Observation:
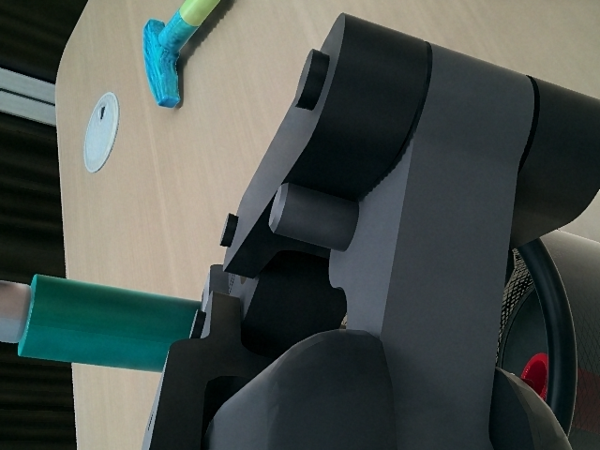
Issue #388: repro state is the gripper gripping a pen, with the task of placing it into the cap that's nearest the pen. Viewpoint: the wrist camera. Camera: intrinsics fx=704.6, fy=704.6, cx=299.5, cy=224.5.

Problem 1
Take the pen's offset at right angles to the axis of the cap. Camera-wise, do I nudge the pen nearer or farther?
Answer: farther

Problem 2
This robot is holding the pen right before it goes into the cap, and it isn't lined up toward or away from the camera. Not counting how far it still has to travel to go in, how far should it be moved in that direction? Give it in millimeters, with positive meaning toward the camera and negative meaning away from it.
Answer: -7 mm

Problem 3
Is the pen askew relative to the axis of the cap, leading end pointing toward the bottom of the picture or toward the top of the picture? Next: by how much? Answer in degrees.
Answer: Up, 9°

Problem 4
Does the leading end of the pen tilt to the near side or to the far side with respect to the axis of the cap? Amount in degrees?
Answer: Far side, 18°

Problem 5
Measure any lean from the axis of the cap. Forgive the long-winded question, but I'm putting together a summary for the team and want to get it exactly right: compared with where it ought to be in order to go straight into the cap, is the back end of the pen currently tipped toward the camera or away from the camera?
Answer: Toward
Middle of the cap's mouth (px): [533, 381]
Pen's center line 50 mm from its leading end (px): [372, 363]
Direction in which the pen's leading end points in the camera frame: [0.89, 0.20, 0.40]
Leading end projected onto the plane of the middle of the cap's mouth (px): [543, 390]
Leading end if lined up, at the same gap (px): [521, 377]
